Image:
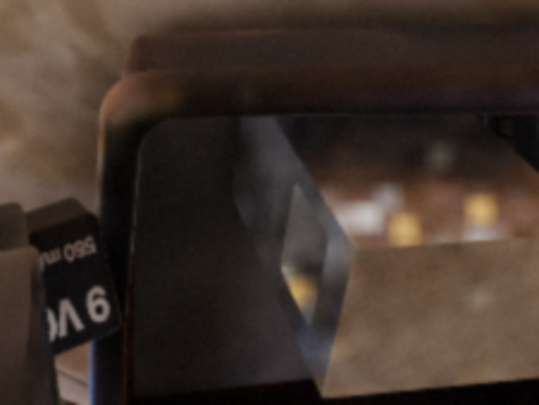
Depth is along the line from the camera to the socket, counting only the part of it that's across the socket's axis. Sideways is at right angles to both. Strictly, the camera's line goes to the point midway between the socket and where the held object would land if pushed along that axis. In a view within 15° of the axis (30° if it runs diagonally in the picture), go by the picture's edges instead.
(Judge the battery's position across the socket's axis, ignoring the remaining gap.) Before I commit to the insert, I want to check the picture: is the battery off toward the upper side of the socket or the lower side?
It's off toward the upper side in the picture.
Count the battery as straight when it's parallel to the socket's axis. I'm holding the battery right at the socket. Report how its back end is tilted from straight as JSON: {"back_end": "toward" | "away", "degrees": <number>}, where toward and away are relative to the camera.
{"back_end": "toward", "degrees": 7}
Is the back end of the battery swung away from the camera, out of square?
No
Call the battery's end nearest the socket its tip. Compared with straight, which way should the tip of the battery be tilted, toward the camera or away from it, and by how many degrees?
Toward the camera, 7°
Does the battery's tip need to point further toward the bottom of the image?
Yes
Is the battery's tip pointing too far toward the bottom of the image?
No
